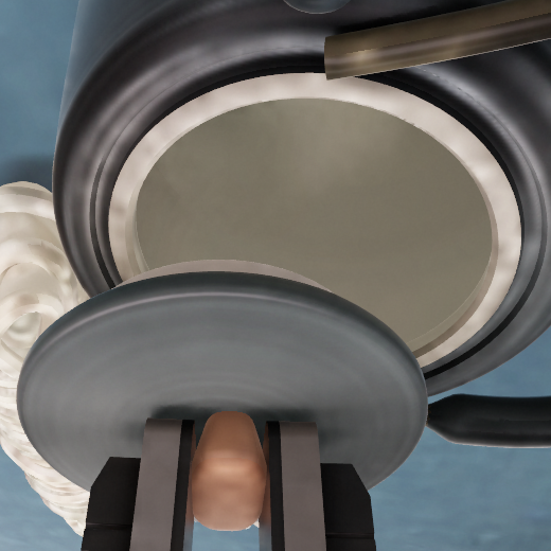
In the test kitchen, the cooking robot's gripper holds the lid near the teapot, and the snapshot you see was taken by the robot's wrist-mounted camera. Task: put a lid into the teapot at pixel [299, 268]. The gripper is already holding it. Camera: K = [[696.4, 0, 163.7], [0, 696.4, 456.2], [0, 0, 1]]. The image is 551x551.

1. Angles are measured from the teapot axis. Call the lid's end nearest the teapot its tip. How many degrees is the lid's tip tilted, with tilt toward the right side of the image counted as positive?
-9°

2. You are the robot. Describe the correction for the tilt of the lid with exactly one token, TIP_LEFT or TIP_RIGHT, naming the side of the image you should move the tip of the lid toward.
TIP_RIGHT

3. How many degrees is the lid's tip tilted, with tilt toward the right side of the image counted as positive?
-9°

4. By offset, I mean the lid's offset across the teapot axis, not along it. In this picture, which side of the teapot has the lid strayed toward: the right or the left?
It has strayed toward the left.

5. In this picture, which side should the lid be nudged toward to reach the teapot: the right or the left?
It should be nudged toward the right.

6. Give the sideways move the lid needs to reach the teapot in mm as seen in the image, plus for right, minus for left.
+8.8 mm

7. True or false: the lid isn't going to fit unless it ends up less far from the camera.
True

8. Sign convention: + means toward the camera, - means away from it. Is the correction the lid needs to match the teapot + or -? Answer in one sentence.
The correction is +.

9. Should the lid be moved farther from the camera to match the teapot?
No

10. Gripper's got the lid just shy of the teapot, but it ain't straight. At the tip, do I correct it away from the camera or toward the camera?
Toward
